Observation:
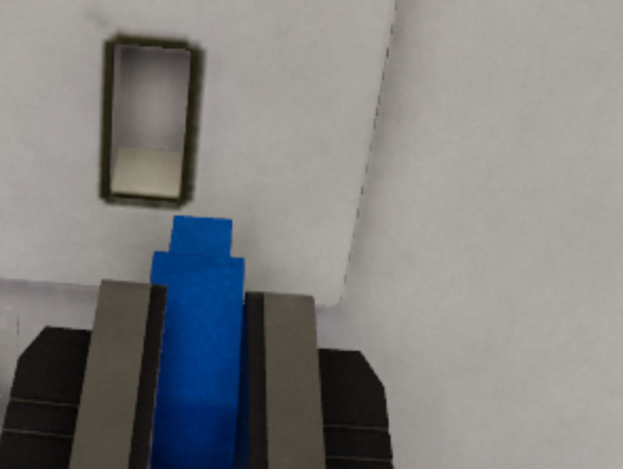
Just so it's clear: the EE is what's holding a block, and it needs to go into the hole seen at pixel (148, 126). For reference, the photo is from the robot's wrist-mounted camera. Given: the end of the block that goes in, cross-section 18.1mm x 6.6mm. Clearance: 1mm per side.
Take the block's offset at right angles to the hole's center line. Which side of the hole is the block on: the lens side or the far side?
the far side
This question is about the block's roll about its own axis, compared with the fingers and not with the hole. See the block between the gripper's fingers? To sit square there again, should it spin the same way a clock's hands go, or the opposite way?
It should spin the same way as a clock's hands, by 3°.
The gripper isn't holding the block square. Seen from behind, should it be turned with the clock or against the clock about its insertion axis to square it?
It should be turned with the clock.
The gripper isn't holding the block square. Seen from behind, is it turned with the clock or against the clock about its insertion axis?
It's turned against the clock.
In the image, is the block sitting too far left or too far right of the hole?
Right
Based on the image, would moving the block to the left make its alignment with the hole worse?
No
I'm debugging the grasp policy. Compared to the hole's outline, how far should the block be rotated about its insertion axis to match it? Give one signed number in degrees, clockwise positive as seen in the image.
3°
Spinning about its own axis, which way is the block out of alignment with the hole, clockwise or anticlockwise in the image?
It's out anticlockwise.
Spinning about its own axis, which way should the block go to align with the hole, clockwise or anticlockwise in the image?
It should go clockwise.
